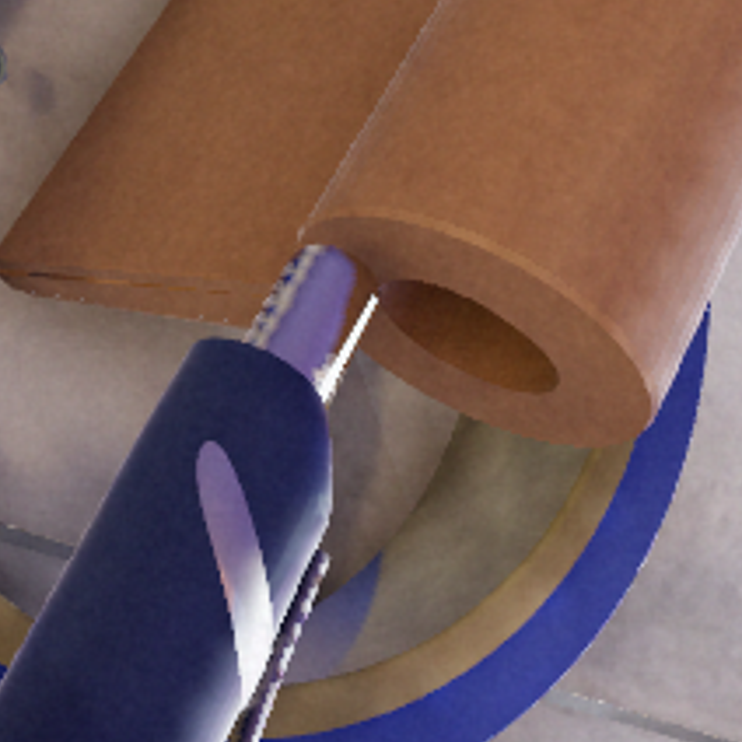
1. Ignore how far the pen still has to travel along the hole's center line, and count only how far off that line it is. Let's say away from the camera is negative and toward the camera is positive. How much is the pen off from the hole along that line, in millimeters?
+4.9 mm
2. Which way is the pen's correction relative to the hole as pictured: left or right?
Right
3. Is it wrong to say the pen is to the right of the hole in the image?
Yes
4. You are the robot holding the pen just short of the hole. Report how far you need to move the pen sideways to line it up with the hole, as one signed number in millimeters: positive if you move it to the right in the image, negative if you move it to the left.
+9.3 mm
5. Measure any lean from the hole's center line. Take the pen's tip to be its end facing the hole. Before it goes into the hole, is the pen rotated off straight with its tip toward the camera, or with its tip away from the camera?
It's rotated with its tip away from the camera.
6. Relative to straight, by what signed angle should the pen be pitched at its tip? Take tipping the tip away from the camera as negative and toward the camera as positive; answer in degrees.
+7°
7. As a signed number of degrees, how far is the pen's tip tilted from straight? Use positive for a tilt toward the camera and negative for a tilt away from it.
-7°
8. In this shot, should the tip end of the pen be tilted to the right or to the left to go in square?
It should be tilted to the right.
